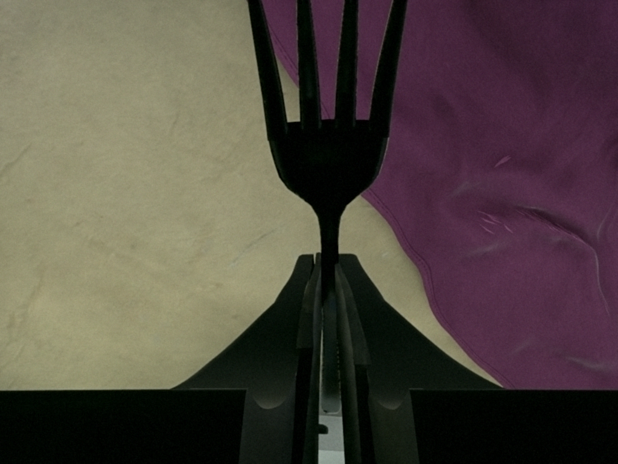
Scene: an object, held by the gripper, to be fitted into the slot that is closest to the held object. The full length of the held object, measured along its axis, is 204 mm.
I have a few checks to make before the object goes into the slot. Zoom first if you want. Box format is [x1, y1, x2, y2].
[270, 350, 380, 460]
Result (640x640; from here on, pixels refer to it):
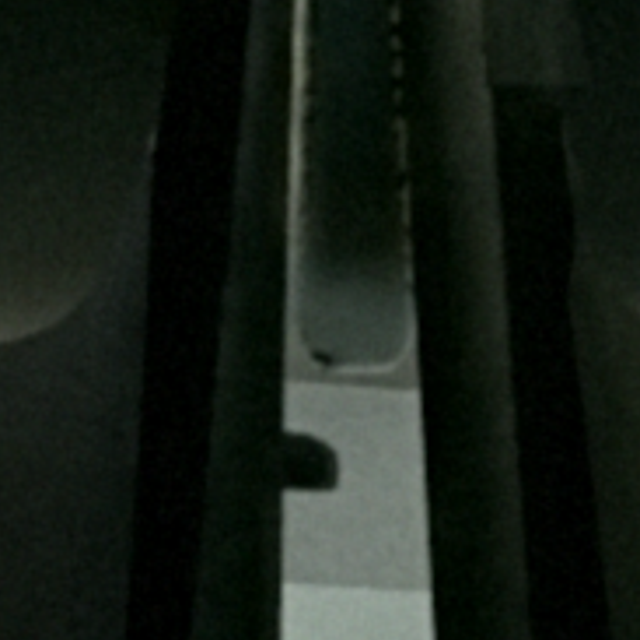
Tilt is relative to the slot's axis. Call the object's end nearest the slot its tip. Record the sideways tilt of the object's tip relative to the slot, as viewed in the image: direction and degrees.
Right, 17°
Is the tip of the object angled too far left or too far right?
Too far right
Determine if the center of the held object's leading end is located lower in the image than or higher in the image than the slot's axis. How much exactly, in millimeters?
higher, 3.2 mm
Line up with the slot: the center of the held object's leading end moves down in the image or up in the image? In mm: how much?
down, 3.2 mm
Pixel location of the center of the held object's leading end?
(355, 365)
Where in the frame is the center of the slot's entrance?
(266, 458)
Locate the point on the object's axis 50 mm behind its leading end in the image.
(355, 122)
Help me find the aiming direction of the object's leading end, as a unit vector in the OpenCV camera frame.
[0.03, 0.56, 0.83]
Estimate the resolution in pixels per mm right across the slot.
12.5
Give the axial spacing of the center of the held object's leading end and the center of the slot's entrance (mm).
13.8 mm
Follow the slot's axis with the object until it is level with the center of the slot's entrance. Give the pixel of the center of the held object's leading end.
(302, 418)
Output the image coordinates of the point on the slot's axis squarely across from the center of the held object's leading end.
(318, 406)
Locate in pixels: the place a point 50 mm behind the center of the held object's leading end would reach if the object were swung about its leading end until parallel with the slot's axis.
(592, 126)
